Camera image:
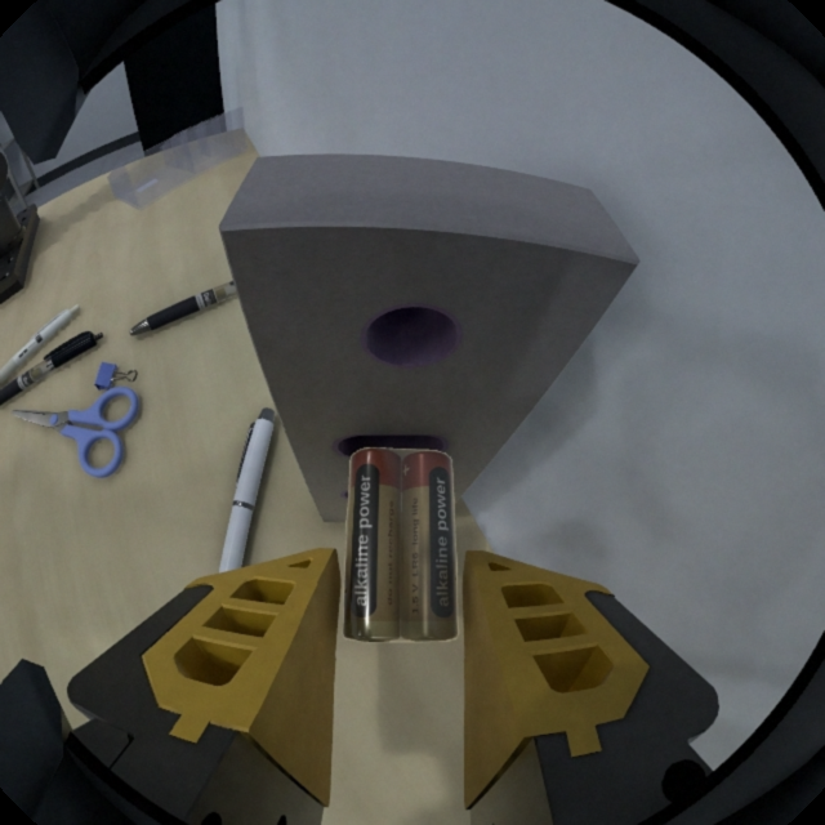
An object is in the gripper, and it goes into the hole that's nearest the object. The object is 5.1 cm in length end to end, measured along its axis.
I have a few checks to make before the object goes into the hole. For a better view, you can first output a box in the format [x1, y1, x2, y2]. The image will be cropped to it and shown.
[230, 390, 540, 700]
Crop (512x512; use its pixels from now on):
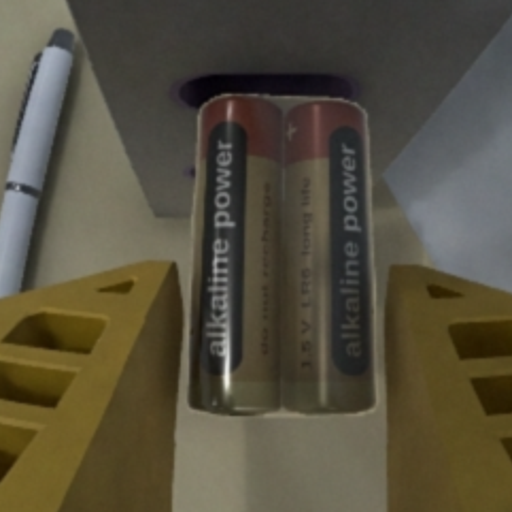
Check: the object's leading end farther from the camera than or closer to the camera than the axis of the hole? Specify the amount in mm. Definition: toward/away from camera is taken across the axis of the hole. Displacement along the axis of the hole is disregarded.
4 mm closer
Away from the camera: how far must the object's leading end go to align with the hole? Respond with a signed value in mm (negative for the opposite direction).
4
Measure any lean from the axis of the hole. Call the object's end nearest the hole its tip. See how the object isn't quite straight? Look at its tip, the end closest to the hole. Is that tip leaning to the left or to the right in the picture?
Right
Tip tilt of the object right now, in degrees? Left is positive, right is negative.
-3°
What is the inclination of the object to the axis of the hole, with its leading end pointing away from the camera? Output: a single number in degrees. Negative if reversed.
1
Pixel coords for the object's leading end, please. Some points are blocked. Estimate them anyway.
(285, 105)
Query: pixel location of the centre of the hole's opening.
(266, 94)
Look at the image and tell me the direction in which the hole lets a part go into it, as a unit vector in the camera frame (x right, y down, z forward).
[-0.06, -0.88, 0.47]
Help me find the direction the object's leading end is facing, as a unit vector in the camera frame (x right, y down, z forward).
[0.00, -0.87, 0.49]
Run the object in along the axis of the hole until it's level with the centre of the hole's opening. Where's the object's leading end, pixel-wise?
(283, 85)
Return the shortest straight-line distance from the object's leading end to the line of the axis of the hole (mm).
5
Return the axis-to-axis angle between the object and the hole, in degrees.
3
